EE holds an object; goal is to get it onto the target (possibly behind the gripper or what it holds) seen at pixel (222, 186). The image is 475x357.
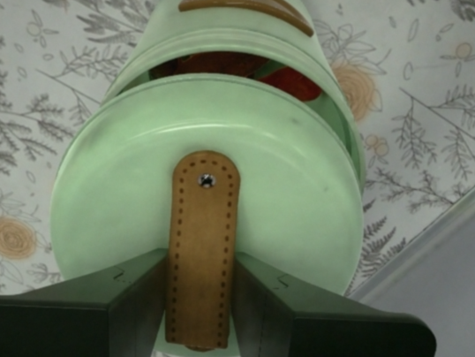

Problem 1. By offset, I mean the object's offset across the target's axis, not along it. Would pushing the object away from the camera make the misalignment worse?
Yes
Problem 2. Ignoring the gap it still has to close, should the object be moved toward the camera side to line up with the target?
Yes
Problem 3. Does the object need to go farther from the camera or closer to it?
Closer to the camera, by 11 mm.
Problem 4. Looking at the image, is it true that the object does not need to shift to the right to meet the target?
No
